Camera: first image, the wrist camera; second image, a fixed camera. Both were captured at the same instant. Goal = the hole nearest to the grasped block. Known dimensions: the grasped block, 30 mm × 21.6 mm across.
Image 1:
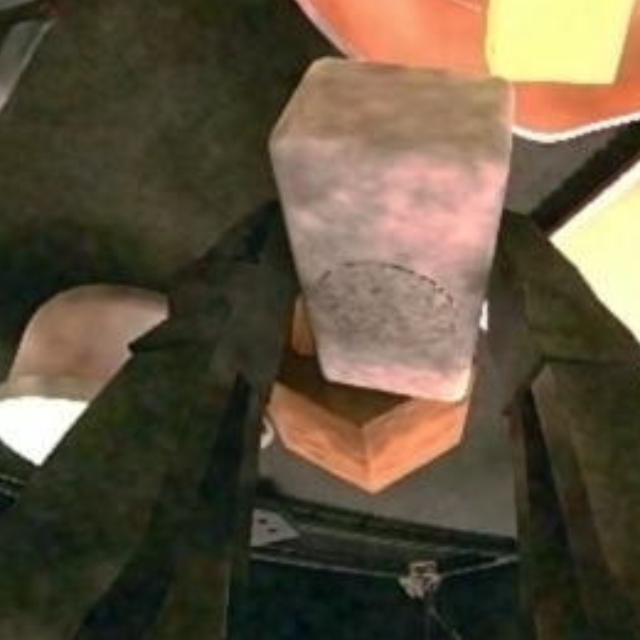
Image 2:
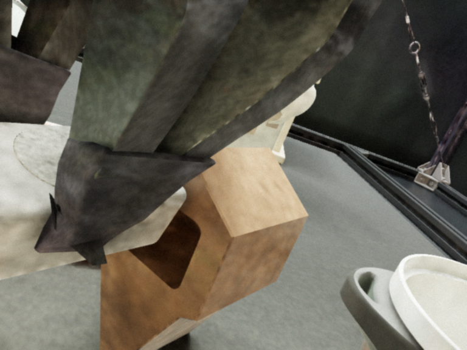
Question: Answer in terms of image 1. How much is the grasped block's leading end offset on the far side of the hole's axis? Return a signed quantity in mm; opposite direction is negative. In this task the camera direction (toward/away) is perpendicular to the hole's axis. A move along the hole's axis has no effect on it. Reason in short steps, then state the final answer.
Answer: Image 1: leading end at x=400, y=352, hole at x=362, y=310
Image 2: leading end at x=146, y=185, hole at x=154, y=232
Let g be the gap along the axis, d the offset away from image 1's camera, and s the offset to the right in image 1
s ≈ 7.8 mm
In image 1 it looks -9.5 mm out along the axis: 0.56 g + 0.82 d - 0.04 s = -9.5
In image 2 it looks -14.1 mm across the axis (down is positive): 0.77 d - 0.63 s = -14.1
Solving: g = 1.1 mm, d = -11.9 mm
So: -11.9

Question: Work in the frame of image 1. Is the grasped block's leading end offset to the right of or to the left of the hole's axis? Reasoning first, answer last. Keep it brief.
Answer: Leading end at x=400, y=352, hole at x=362, y=310
Gap along the axis ≈ 1.0 mm
Pushed straight in, it lands at x=400, y=354
Its miss has a component of 35.6 px right
Scale that way ≈ 4.56 px/mm
Offset = 35.6 / 4.56 = 7.8 mm
So: Right

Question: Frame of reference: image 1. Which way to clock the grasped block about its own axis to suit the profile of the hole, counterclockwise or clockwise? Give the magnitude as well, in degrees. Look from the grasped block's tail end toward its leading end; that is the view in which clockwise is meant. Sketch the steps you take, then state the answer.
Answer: Across its leading end, its midline runs from x=334, y=340 to x=468, y=363
Matched to the hole, that would run from x=332, y=354 to x=468, y=349
So it's rolled about 13° clockwise
So: Counterclockwise, 13°
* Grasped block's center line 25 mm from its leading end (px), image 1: x=399, y=282
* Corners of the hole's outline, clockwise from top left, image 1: x=297, y=273, x=427, y=269, x=433, y=351, x=291, y=355
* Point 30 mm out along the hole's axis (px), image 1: x=352, y=219
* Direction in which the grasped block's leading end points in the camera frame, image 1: [0.01, 0.61, 0.79]
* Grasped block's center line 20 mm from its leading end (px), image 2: x=90, y=190
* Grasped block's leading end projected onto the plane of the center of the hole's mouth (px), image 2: x=148, y=185
